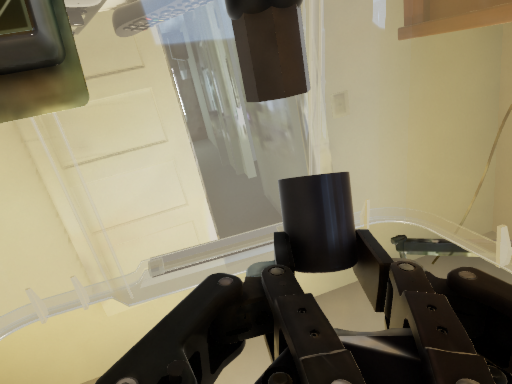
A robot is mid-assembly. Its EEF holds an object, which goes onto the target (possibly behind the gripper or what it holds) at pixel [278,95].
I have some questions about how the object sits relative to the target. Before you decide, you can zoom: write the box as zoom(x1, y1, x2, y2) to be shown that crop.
zoom(150, 0, 440, 290)
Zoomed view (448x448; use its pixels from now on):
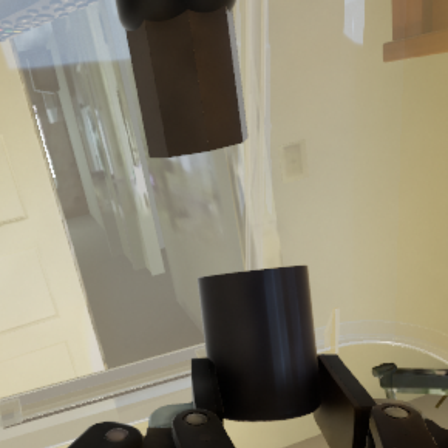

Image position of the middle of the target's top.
[199, 148]

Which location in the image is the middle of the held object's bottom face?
[251, 271]

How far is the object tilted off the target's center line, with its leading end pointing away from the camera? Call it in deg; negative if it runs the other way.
20

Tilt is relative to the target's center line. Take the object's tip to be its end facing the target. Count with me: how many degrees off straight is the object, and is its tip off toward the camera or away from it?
20 degrees, away from the camera.

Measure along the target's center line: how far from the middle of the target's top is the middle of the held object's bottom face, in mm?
40 mm

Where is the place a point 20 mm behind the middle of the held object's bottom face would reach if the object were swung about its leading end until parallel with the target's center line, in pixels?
[259, 328]

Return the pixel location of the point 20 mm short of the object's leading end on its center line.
[258, 334]

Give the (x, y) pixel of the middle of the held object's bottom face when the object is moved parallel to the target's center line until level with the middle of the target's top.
[233, 140]

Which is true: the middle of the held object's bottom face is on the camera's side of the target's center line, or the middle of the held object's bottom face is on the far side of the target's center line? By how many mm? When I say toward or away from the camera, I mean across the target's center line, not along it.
Can't tell exactly from this view: somewhere between 0 mm and 18 mm to the far side. I'd look again from closer, or from another side.

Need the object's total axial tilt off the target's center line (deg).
20
